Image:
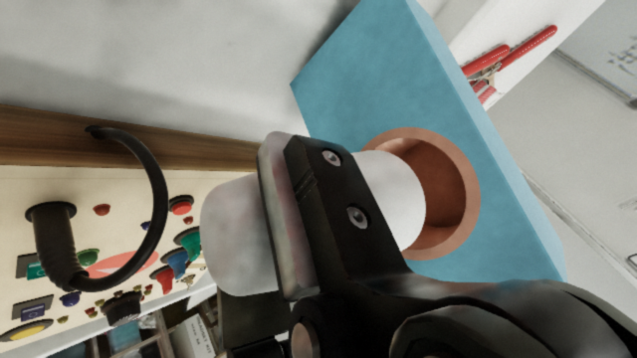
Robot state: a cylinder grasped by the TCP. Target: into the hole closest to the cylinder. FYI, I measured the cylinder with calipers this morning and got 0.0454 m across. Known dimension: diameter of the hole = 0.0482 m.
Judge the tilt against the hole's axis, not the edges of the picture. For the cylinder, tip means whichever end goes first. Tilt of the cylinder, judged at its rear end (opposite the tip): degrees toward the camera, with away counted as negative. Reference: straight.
-4°

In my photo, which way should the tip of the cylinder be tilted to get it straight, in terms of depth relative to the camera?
Away from the camera

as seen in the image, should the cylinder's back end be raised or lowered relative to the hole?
it should be lowered.

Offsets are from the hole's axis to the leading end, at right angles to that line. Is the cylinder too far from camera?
Yes

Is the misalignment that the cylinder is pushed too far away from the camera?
Yes

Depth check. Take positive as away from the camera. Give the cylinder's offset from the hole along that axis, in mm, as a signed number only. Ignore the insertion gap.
+10.3
